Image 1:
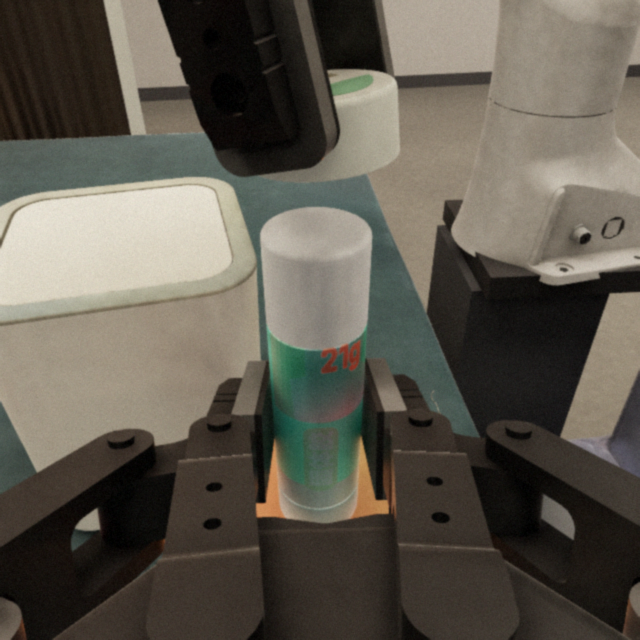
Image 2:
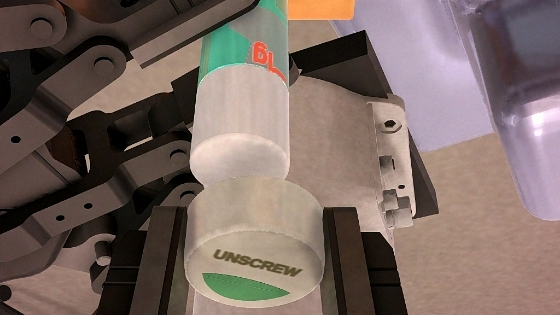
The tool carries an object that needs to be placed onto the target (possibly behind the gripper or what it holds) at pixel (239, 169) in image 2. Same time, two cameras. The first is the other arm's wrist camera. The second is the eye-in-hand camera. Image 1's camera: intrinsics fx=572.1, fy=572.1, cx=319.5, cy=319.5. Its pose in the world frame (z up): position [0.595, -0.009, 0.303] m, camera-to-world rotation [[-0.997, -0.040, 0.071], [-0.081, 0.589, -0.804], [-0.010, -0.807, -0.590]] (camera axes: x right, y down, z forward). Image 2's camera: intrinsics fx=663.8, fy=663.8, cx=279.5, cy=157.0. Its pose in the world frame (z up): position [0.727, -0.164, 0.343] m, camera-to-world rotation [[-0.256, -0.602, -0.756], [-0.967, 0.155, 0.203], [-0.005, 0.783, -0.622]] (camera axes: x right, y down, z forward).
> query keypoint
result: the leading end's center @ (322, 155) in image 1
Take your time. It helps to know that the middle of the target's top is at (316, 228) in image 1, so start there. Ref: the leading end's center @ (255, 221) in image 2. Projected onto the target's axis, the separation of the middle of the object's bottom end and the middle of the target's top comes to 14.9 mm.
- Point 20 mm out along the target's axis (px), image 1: (314, 137)
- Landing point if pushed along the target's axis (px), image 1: (323, 220)
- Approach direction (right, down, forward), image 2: [0.01, -0.78, 0.62]
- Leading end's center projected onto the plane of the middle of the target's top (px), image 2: (257, 169)
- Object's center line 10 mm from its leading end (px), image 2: (254, 257)

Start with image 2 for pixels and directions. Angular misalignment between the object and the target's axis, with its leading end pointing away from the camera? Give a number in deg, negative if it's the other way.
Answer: 5

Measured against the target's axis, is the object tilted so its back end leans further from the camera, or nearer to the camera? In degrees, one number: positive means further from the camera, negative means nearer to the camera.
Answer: -5
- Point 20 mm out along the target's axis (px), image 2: (235, 239)
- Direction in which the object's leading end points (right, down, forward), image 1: [0.09, 0.83, 0.55]

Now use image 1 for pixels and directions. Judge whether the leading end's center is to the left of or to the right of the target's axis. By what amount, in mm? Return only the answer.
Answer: Right, 1.6 mm
